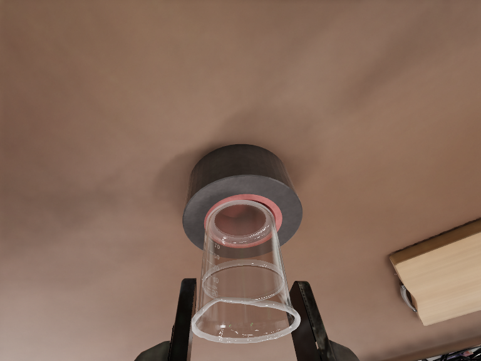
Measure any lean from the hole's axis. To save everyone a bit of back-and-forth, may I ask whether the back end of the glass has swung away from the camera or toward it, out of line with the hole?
Away
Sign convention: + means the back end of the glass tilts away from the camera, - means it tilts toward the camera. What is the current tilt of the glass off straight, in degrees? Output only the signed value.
+3.3
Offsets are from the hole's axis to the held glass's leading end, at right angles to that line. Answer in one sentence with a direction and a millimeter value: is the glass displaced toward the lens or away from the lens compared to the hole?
It is displaced 8.8 mm toward the lens.
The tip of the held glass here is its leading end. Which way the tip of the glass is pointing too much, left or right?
It points too much to the right.
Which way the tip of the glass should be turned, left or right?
It should be turned to the left.
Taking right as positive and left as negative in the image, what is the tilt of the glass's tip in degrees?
2.7°
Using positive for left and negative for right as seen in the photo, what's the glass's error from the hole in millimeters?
+1.8 mm
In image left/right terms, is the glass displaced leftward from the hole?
Yes
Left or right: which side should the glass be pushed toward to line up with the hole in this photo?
right
